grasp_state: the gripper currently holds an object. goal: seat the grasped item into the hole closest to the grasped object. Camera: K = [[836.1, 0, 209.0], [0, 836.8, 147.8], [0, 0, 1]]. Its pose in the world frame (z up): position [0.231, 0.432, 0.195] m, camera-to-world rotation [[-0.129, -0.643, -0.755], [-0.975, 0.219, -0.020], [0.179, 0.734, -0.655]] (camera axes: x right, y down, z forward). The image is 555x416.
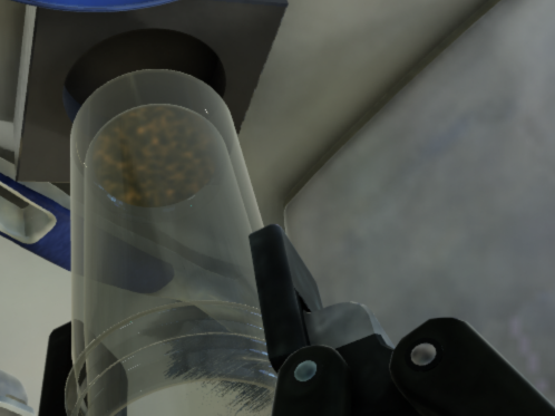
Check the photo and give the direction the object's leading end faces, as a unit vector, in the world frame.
[-0.22, -0.01, -0.98]
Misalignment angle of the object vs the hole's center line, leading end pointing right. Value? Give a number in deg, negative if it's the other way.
1
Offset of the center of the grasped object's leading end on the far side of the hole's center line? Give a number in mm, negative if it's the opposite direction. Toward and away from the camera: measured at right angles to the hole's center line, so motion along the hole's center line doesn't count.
3
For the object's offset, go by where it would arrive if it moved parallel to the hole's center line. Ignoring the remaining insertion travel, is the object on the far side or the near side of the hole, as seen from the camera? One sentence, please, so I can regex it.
It is on the far side.
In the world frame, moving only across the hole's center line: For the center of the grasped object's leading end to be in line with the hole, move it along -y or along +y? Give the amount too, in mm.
0 mm
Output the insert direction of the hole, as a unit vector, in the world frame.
[0.00, 0.00, -1.00]
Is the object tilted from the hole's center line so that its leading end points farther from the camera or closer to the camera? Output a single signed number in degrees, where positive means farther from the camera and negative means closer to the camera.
13
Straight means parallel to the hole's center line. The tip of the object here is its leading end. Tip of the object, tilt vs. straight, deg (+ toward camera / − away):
-13°
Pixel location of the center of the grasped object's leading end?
(152, 136)
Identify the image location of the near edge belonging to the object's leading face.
(140, 67)
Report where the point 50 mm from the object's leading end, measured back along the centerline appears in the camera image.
(170, 258)
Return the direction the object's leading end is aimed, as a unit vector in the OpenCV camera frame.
[-0.14, -0.57, 0.81]
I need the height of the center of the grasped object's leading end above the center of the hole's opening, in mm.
15 mm
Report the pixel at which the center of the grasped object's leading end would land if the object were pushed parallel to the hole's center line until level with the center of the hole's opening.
(145, 98)
